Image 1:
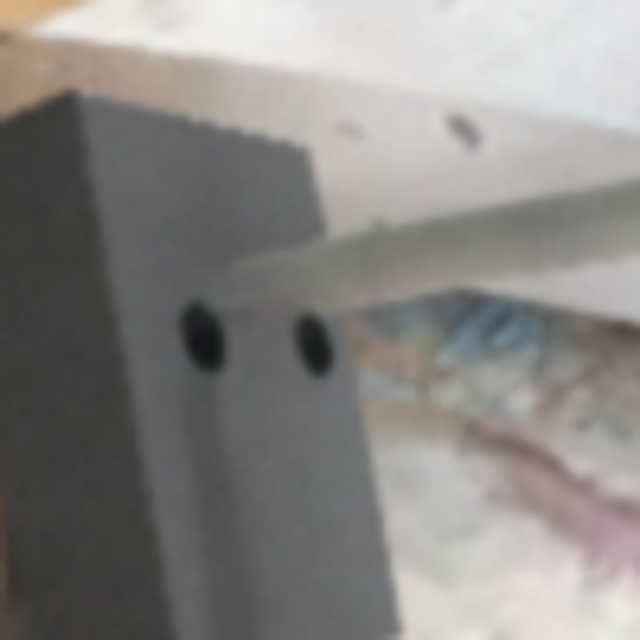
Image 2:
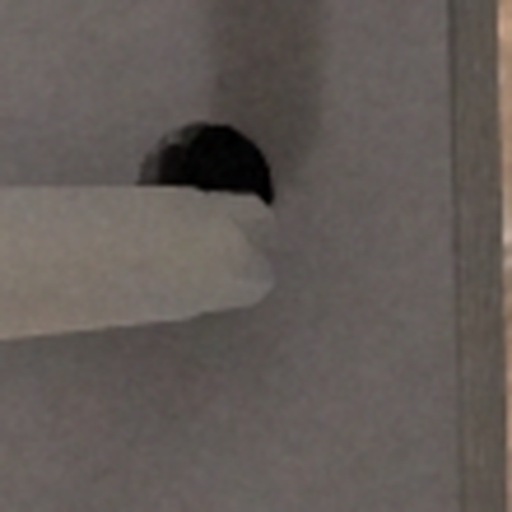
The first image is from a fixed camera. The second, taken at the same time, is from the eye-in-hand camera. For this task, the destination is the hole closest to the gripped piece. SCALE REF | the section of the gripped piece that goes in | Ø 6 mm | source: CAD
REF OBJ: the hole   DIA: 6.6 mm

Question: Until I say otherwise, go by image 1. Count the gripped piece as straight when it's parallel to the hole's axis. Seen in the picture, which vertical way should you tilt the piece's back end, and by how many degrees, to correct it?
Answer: Up, 5°
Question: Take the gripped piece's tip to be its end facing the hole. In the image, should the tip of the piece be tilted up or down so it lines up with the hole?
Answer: down
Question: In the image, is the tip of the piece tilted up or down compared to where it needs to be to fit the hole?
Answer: up
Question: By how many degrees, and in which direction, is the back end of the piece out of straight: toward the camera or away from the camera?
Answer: 5°, away from the camera
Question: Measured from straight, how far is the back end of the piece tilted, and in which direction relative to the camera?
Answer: 5°, away from the camera
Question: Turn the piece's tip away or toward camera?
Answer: away
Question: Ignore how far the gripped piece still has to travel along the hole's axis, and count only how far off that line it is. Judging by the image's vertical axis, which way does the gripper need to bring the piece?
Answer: Down
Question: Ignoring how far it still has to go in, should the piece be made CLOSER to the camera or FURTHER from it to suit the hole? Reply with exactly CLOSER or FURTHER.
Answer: FURTHER
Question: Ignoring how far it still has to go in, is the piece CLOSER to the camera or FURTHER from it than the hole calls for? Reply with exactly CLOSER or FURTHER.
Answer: CLOSER
